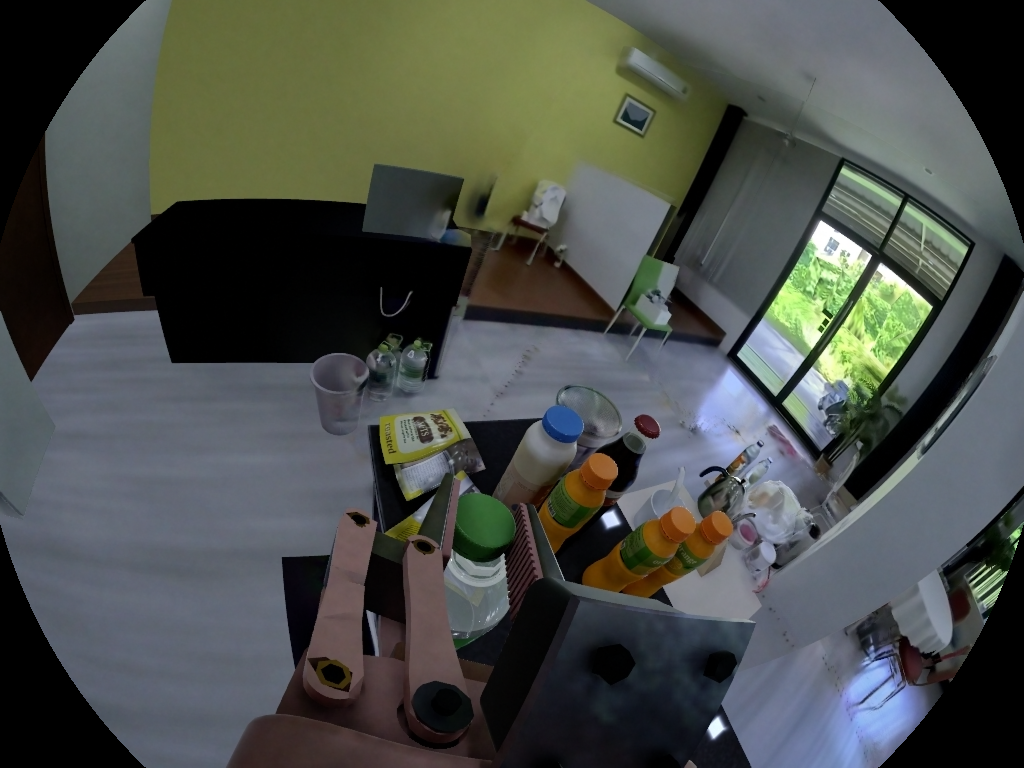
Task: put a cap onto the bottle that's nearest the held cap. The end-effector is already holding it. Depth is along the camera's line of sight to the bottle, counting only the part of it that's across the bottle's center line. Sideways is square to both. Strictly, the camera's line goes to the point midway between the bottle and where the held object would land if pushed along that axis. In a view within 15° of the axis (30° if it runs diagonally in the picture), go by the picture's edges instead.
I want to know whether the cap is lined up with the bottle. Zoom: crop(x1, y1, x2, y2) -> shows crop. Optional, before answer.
crop(440, 470, 570, 600)
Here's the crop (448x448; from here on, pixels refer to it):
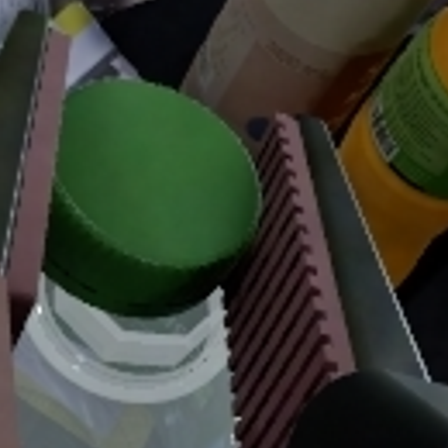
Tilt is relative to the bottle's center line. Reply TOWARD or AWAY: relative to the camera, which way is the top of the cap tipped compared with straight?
AWAY
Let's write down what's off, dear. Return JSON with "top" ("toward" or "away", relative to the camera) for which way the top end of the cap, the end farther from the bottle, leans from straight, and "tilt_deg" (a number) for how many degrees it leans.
{"top": "away", "tilt_deg": 12}
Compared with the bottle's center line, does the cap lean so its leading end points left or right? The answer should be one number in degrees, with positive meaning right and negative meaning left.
-1
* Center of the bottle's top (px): [153, 264]
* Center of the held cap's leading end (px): [122, 219]
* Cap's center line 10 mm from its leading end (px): [151, 174]
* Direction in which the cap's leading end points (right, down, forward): [-0.41, 0.80, 0.44]
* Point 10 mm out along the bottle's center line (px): [174, 232]
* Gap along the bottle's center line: 5.3 mm
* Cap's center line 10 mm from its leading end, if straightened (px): [142, 184]
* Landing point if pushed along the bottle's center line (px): [112, 236]
